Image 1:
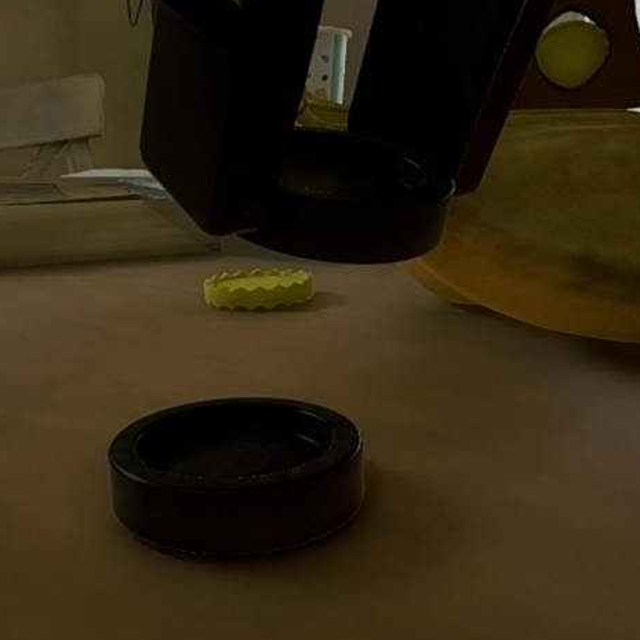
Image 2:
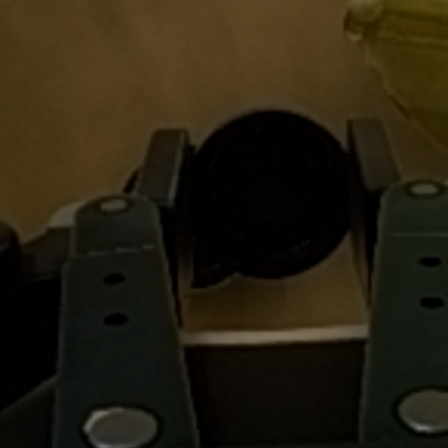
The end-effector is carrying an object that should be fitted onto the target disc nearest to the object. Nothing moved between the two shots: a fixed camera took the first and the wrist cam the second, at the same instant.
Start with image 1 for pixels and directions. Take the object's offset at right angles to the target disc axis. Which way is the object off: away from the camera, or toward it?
away

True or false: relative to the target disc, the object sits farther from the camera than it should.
True

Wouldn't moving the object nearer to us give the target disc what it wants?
Yes

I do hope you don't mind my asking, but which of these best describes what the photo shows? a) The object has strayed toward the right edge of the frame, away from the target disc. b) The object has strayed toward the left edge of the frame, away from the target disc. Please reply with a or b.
a

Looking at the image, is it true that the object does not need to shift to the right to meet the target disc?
Yes

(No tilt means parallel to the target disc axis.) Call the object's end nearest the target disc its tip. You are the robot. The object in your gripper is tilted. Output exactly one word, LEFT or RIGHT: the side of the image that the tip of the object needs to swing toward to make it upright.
RIGHT

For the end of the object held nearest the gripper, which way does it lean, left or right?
right

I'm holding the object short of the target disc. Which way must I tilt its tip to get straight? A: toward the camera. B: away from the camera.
A
